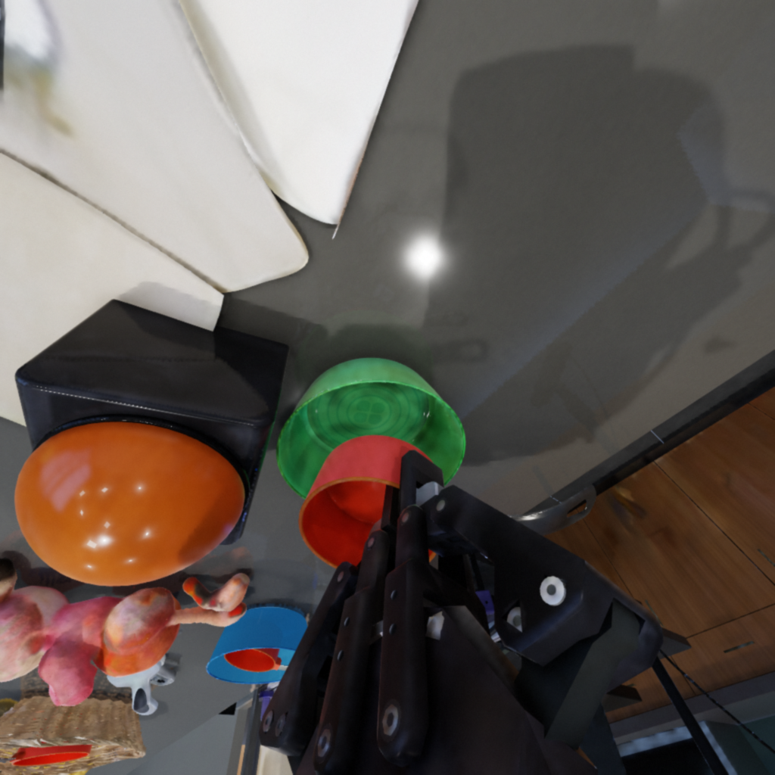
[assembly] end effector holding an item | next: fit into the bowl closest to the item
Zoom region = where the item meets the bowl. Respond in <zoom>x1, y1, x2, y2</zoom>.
<zoom>220, 220, 560, 560</zoom>
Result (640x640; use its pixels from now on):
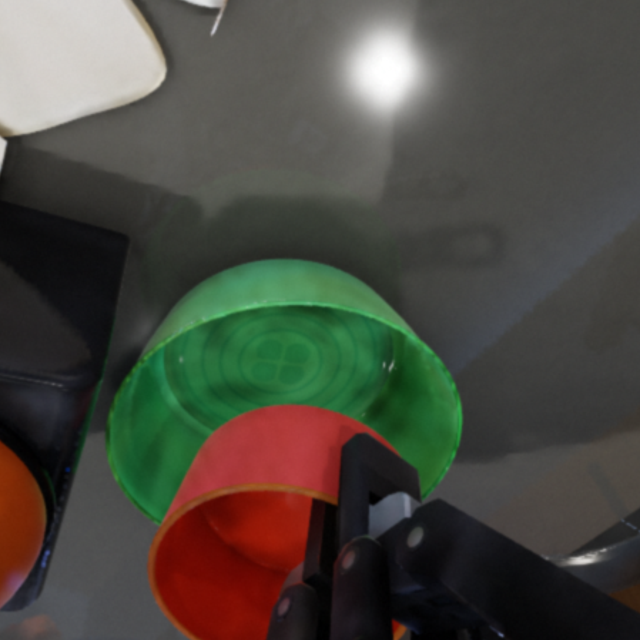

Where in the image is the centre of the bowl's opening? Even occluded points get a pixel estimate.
(289, 447)

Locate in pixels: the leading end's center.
(307, 490)

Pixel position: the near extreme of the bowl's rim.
(272, 305)

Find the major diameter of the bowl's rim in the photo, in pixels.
348 px

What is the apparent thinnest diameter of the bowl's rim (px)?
244 px

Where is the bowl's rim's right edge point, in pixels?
(459, 427)

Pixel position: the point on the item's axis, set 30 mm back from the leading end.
(290, 569)

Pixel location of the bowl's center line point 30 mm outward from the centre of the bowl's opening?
(296, 522)

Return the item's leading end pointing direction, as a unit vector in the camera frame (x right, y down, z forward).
[0.14, -0.48, 0.86]

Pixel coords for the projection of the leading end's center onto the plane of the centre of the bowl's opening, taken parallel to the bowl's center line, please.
(302, 443)

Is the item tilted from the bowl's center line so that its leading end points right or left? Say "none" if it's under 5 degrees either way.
Right

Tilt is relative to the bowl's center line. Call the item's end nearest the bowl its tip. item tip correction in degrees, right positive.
-14

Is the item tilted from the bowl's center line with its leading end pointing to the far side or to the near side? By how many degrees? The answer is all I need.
Far side, 7 degrees

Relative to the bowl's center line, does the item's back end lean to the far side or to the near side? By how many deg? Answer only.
Near side, 7 degrees

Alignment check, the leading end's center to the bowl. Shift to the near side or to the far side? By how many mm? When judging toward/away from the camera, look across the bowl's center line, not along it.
Far side, 1.0 mm

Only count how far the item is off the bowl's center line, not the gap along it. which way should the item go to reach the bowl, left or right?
left

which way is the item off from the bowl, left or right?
right

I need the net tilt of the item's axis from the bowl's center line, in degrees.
16 degrees
